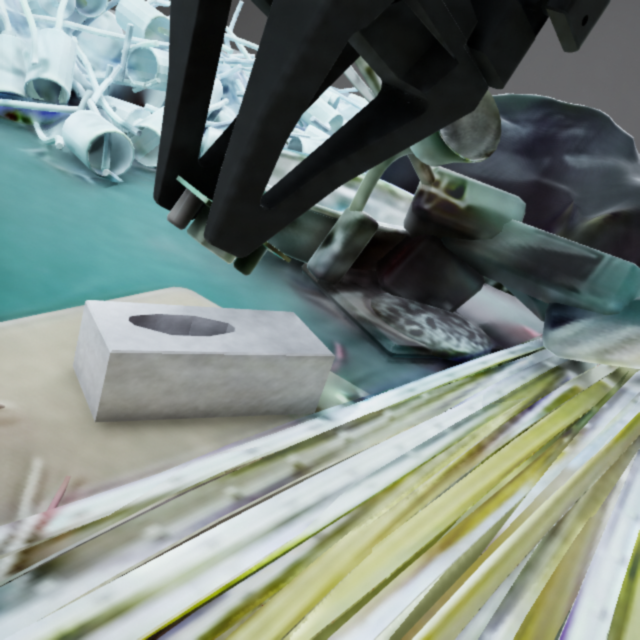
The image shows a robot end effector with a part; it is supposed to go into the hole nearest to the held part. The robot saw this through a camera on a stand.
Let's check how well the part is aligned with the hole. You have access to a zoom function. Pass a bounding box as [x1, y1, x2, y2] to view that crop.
[60, 120, 310, 370]
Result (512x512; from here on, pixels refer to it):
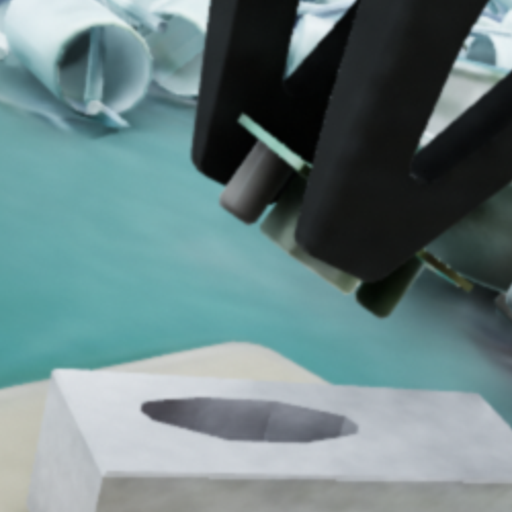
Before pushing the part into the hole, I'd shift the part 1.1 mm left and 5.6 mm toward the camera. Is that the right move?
Not yet. Swing the part's top 19° left and 20° toward the camera, pivoting on its lower end. Then make that move, and guide it straight in.
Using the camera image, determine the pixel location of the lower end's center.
(303, 267)
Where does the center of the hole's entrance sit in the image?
(255, 420)
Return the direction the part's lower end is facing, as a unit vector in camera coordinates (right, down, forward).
[-0.55, 0.83, -0.02]
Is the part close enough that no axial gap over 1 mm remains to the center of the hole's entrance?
No
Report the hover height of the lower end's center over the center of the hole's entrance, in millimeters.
21.1 mm
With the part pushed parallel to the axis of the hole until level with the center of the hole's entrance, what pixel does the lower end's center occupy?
(267, 405)
